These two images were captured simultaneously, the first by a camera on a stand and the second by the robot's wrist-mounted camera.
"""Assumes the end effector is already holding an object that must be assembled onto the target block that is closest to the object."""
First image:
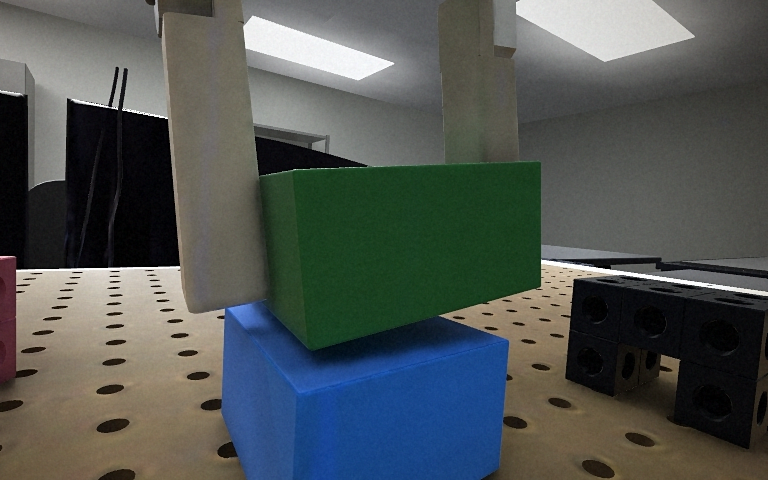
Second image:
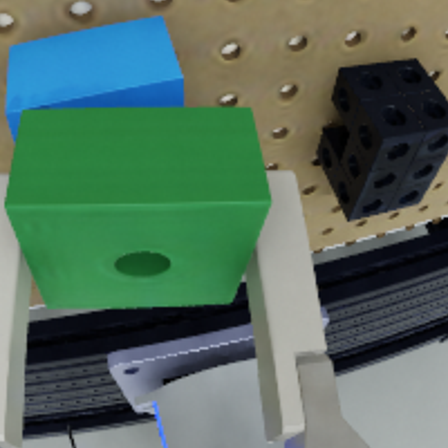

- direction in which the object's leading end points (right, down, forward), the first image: [0.06, 0.99, 0.14]
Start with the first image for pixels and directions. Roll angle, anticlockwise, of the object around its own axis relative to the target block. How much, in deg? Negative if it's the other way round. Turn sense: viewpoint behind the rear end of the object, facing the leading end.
-5
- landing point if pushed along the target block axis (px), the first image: (377, 316)
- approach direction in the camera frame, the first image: [-0.06, 1.00, 0.06]
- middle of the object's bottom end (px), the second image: (137, 176)
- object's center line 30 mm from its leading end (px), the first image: (372, 175)
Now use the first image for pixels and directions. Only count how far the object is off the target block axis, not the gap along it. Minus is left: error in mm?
7.1 mm
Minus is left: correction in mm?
-7.1 mm
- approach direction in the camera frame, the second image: [-0.20, -0.77, 0.61]
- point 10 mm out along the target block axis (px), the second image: (106, 191)
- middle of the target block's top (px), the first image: (350, 322)
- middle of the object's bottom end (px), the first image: (379, 286)
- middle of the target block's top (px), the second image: (103, 166)
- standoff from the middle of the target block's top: 8.5 mm
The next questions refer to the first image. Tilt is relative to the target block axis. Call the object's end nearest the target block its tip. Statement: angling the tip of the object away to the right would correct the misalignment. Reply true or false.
false
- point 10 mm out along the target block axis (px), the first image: (352, 283)
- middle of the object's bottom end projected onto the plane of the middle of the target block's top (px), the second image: (132, 156)
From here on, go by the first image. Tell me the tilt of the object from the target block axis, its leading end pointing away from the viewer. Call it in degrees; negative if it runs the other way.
+5
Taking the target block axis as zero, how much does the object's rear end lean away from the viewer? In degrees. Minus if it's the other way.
-5
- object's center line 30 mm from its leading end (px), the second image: (138, 263)
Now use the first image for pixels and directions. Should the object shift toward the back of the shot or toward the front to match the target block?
Toward the front
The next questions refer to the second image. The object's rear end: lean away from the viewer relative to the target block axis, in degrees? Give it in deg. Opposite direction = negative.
0
